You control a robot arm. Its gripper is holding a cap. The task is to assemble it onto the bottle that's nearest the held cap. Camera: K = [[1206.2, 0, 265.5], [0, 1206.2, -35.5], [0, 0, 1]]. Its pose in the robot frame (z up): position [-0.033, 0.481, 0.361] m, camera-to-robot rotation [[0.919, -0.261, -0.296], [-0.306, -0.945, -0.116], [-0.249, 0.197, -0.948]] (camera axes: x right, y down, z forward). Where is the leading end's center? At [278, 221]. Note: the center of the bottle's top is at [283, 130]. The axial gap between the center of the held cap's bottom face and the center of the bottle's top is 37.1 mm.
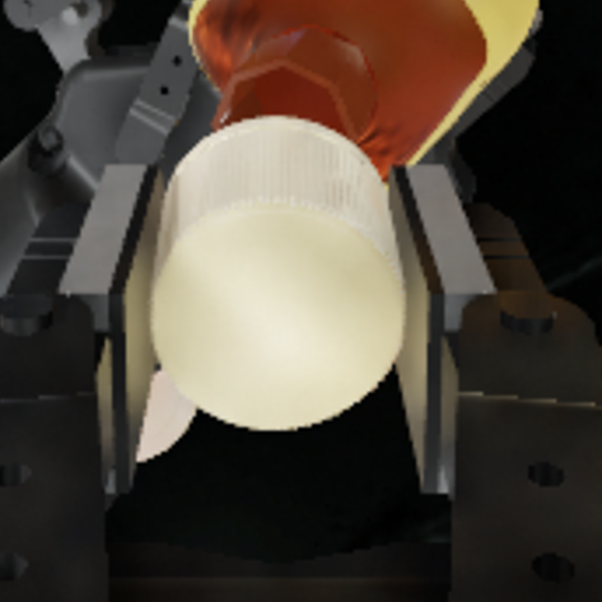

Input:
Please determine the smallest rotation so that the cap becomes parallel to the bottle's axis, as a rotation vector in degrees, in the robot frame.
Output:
[-7, -12, 0]
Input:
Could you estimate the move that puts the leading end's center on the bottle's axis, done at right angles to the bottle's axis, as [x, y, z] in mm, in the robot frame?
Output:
[-8.1, 2.1, 0.0]
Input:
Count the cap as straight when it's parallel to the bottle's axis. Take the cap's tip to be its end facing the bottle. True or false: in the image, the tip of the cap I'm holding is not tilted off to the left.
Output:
False
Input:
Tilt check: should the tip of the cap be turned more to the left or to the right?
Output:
right
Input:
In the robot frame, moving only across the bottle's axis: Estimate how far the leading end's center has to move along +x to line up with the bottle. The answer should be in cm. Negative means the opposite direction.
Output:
-0.8
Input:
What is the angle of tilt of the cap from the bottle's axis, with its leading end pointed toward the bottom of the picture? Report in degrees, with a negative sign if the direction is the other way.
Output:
-2.6
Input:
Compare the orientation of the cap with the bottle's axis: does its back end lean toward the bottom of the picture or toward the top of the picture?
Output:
down
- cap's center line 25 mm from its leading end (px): [278, 321]
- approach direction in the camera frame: [0.25, -0.20, 0.95]
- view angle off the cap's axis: 26.4°
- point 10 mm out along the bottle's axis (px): [268, 151]
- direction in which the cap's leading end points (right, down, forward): [0.01, -0.25, 0.97]
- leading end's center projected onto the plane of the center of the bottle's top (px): [332, 131]
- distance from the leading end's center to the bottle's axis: 0.8 cm
